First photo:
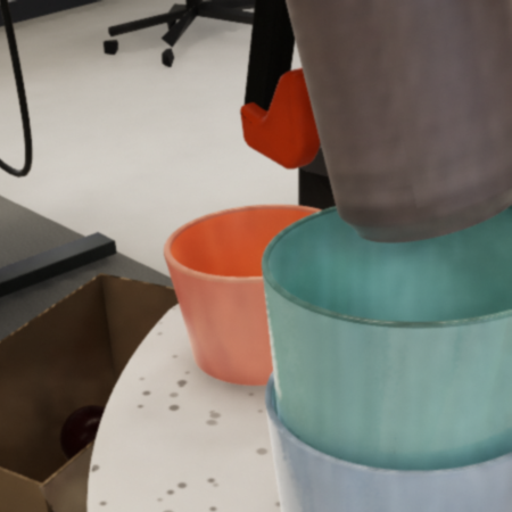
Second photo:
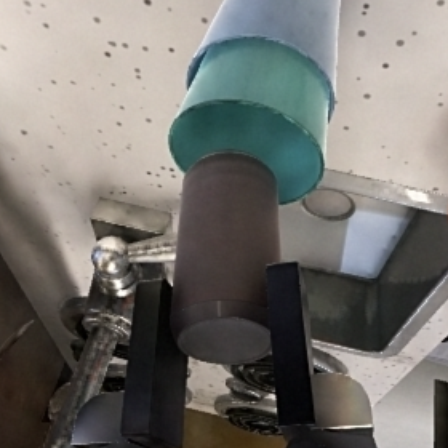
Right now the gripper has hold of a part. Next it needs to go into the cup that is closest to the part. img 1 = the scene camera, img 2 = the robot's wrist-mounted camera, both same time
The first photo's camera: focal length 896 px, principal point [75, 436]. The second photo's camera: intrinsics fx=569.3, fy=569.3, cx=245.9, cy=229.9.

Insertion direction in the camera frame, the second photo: [0.21, -0.83, 0.52]
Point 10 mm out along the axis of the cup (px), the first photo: [418, 192]
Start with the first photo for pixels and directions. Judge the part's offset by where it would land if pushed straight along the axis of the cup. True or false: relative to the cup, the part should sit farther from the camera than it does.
True
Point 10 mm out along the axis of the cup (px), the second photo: [237, 184]
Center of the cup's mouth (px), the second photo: [245, 158]
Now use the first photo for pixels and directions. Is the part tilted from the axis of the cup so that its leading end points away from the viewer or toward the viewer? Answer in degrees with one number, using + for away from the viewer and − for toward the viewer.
-2
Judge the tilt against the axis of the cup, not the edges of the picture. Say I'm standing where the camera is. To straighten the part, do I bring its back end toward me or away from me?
Toward
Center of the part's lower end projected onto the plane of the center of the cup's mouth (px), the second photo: [236, 158]
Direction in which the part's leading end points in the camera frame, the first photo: [0.36, 0.82, 0.44]
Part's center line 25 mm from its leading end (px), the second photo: [228, 245]
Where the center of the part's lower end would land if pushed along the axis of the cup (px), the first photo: [431, 256]
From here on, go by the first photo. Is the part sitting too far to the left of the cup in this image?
No
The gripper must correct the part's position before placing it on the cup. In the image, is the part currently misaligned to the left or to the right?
To the right
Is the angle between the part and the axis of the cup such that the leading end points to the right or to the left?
Right
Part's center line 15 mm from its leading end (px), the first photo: [416, 112]
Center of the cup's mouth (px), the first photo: [414, 253]
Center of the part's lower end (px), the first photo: [435, 208]
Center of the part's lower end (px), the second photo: [230, 178]
